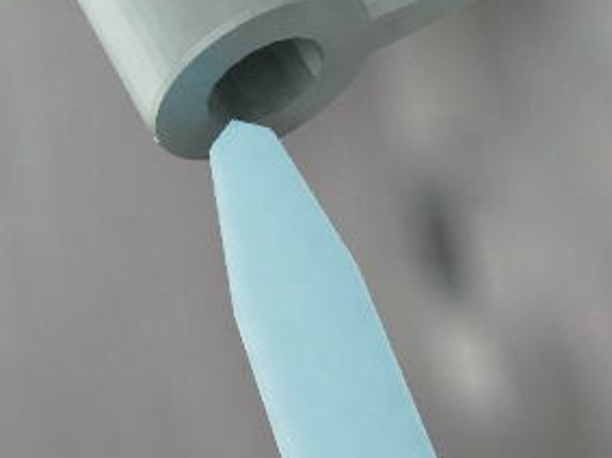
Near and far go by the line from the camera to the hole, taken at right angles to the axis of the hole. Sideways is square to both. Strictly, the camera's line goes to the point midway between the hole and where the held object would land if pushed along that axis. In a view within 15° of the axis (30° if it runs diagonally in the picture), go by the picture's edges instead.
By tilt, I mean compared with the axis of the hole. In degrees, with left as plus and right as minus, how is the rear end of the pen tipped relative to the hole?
+9°
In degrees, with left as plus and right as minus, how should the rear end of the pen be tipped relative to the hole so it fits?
-9°
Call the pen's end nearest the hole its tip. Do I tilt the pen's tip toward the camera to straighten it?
Yes.
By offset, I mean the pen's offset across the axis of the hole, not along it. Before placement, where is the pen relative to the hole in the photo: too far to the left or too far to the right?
It's too far to the left.
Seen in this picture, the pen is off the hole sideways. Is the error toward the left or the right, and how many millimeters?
Toward the left, 3.2 mm
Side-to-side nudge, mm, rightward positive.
3.2 mm
